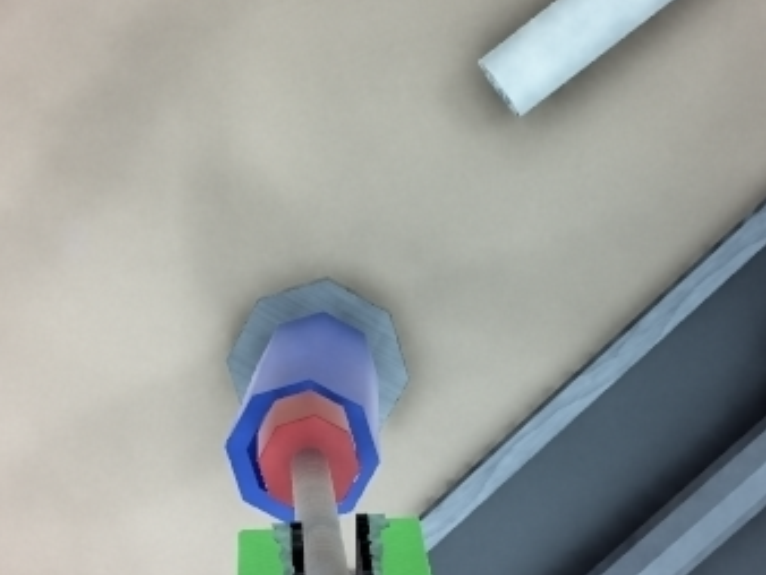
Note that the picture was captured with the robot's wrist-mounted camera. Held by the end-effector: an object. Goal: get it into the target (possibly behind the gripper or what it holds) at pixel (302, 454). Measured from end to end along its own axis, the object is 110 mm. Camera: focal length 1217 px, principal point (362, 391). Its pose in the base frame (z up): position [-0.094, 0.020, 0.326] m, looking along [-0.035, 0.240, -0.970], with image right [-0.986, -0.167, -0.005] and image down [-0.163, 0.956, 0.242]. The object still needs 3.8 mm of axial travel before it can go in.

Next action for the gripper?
Tilt the object's tail end 5 degrees left, pivoting on its leading end. Shift the object 5.3 mm to the far side. Then guide it straight in.
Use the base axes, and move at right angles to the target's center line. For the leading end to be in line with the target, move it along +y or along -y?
+y
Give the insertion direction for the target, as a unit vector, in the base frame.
[0.00, 0.00, -1.00]
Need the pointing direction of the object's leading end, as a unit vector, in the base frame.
[0.08, 0.03, -1.00]
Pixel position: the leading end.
(305, 436)
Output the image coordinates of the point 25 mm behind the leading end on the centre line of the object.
(310, 471)
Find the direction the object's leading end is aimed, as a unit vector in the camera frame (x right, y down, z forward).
[-0.08, -0.22, 0.97]
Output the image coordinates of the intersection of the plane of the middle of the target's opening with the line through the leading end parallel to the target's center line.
(306, 430)
